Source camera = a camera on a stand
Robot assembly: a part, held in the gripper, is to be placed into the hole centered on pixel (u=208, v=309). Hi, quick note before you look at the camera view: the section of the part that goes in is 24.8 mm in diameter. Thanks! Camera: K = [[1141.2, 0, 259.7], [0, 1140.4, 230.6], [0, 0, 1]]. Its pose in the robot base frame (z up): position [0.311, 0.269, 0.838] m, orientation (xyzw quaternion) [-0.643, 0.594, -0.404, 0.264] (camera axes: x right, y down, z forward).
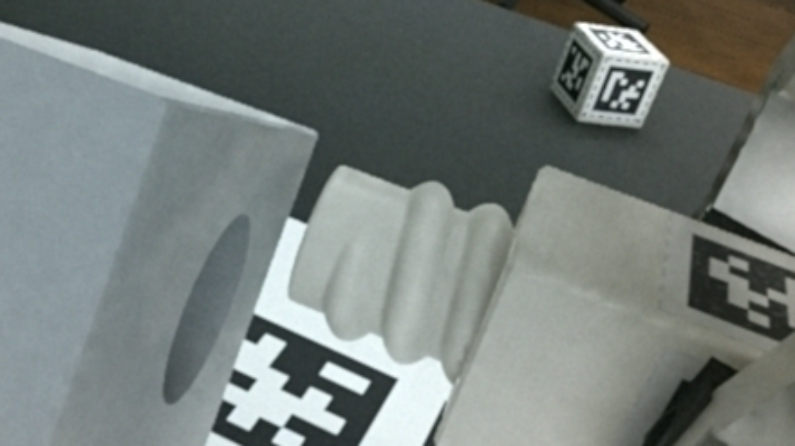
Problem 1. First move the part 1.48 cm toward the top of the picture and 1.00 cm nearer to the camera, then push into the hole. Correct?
No. That move goes the wrong way. Shift the part 1.48 cm toward the bottom of the picture and 1.00 cm nearer to the camera. Then slide it straight in.
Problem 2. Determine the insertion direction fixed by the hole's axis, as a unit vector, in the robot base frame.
[0.39, 0.92, 0.00]
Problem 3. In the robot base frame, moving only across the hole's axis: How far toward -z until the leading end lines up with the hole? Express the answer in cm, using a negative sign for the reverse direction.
+0.65
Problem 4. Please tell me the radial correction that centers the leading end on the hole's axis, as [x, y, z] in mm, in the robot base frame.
[-15.4, 6.4, -6.5]
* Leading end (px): [314, 232]
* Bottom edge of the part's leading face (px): [287, 299]
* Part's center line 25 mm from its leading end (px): [486, 300]
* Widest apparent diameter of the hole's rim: 206 px
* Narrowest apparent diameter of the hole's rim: 43 px
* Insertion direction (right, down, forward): [-0.91, -0.35, 0.19]
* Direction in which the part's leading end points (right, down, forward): [-0.91, -0.36, 0.17]
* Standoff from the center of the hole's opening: 0.77 cm
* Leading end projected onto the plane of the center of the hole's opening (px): [263, 212]
